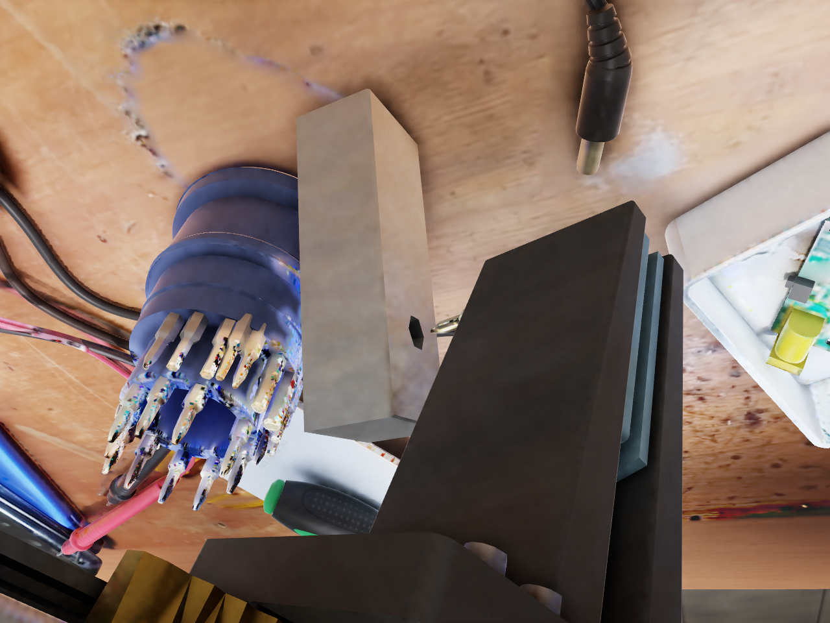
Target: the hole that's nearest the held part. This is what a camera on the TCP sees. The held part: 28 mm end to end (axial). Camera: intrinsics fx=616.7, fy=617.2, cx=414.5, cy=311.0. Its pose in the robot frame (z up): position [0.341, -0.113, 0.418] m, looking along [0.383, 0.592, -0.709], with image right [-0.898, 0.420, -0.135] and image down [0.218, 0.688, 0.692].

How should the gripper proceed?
Swing the held part's rear end 5 degrees toward the bottom of the picture and 20 degrees further from the camera, pivoting on its leading end. Then guide it straight in.
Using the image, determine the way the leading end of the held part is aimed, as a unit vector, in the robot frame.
[0.94, 0.29, -0.19]
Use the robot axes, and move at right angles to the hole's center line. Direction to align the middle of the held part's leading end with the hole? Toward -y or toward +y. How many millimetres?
-y, 1.0 mm
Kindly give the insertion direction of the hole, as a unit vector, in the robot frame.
[1.00, 0.00, 0.00]
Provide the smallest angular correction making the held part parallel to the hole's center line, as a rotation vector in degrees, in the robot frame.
[0, -11, -17]
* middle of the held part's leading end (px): (431, 331)
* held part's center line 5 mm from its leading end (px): (448, 325)
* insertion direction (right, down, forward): [-0.90, 0.22, 0.38]
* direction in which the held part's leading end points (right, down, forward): [-0.69, 0.28, 0.66]
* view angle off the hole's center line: 67 degrees
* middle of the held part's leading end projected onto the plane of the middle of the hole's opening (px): (418, 334)
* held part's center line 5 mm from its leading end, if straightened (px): (452, 326)
